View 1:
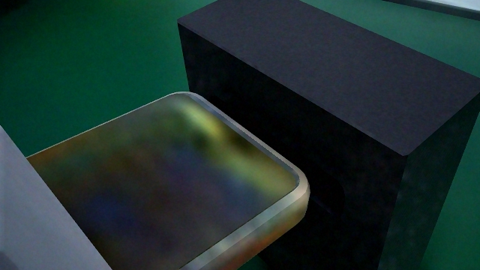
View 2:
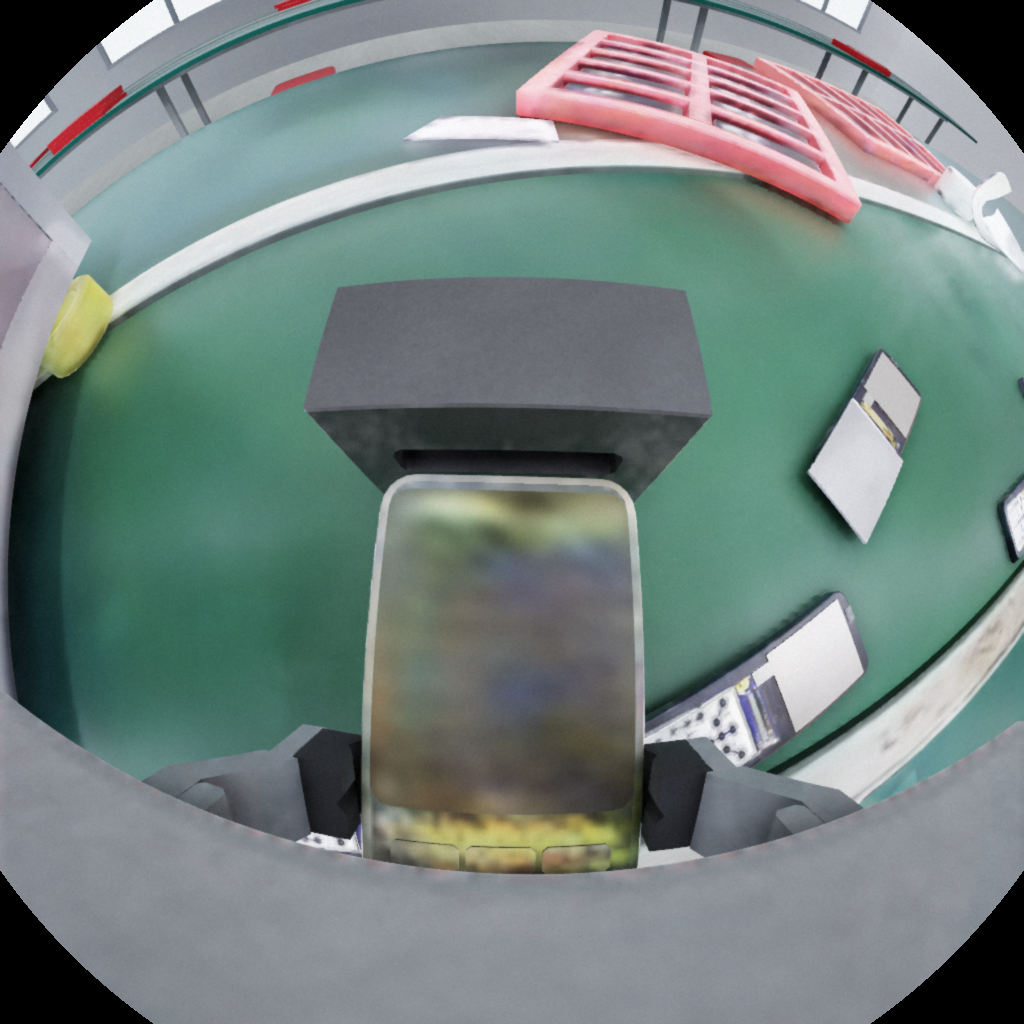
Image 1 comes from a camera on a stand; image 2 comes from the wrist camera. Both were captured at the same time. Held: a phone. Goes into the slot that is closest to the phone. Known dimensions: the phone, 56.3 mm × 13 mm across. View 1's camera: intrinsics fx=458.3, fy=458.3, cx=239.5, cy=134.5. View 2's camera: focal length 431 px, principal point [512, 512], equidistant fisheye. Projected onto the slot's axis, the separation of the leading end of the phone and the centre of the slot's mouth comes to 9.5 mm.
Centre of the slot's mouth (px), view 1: [270, 151]
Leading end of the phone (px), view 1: [247, 142]
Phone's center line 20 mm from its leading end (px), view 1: [192, 173]
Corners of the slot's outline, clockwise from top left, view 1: [209, 91], [346, 186], [341, 221], [214, 125]
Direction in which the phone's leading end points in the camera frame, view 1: [0.75, -0.41, 0.52]
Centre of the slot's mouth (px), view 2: [507, 462]
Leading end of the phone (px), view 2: [508, 482]
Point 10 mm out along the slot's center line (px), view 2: [506, 499]
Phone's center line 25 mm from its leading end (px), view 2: [506, 591]
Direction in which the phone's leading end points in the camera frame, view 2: [0.02, -0.93, 0.36]
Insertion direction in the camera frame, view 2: [0.02, -0.97, 0.26]
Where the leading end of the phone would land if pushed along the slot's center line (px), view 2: [509, 444]
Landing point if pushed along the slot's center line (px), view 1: [271, 126]

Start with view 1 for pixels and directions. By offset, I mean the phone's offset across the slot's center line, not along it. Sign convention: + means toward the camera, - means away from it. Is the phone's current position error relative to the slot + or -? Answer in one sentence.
The error is +.

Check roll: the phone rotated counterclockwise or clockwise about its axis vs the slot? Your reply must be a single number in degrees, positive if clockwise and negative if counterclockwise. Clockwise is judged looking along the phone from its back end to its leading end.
2

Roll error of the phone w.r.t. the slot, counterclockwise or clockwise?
Clockwise

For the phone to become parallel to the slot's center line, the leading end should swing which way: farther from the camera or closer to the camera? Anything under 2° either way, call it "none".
Closer

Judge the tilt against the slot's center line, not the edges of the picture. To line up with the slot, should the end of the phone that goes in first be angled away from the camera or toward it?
toward

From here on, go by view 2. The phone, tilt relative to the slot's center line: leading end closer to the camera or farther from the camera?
Farther

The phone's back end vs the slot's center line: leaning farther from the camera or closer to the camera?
Closer
